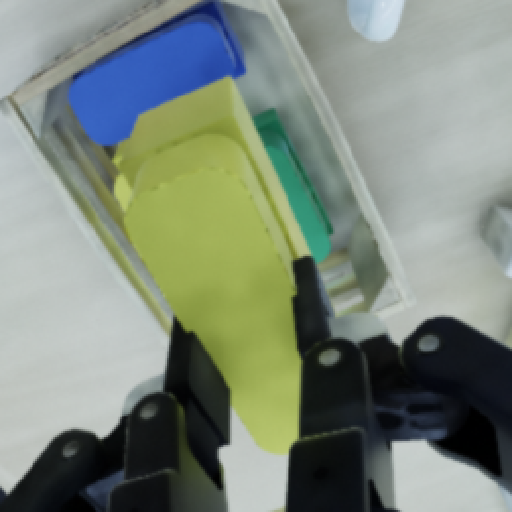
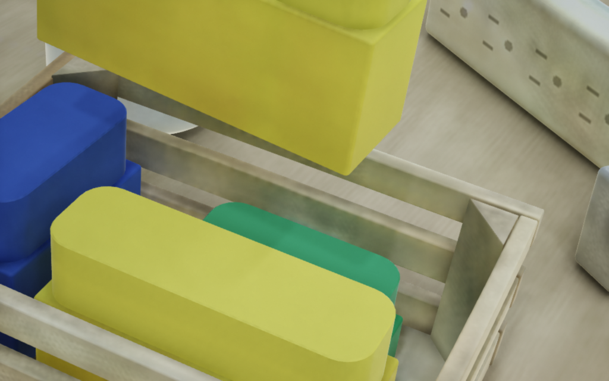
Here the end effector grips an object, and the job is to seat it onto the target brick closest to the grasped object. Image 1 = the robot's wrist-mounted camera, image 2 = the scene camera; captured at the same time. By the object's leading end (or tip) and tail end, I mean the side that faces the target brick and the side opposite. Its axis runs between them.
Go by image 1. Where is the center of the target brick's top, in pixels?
(279, 214)
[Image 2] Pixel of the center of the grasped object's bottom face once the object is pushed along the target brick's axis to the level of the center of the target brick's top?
(206, 228)
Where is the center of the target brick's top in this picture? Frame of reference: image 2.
(294, 256)
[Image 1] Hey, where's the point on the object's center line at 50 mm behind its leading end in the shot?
(252, 317)
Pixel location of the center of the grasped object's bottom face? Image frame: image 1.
(246, 223)
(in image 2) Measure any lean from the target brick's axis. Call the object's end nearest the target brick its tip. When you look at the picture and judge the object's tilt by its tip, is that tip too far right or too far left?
The tip is too far left.
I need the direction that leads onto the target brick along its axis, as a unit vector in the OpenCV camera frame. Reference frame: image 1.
[0.06, -0.42, 0.90]
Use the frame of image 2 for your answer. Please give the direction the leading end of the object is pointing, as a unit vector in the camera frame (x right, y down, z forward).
[-0.13, 0.78, 0.61]
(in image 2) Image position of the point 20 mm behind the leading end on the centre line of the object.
(223, 12)
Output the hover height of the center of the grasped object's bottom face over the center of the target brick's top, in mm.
52 mm
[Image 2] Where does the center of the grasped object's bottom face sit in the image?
(216, 78)
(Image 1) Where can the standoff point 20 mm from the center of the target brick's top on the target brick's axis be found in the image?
(282, 237)
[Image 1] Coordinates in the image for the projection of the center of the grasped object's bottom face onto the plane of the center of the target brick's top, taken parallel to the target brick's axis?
(244, 164)
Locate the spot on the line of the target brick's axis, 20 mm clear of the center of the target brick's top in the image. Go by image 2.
(301, 201)
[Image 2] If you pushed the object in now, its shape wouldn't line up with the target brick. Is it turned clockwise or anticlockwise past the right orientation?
It's turned clockwise past it.
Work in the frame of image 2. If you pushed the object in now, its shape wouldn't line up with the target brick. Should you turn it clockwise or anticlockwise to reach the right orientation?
Turn it anticlockwise.
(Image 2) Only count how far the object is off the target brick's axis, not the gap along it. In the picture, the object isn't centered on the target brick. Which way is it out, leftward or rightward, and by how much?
Leftward, 26 mm
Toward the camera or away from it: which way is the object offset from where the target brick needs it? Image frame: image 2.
Away
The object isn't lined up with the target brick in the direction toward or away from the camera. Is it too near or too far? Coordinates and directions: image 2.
Too far
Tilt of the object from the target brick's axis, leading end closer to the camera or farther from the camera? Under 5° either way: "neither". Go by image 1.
neither
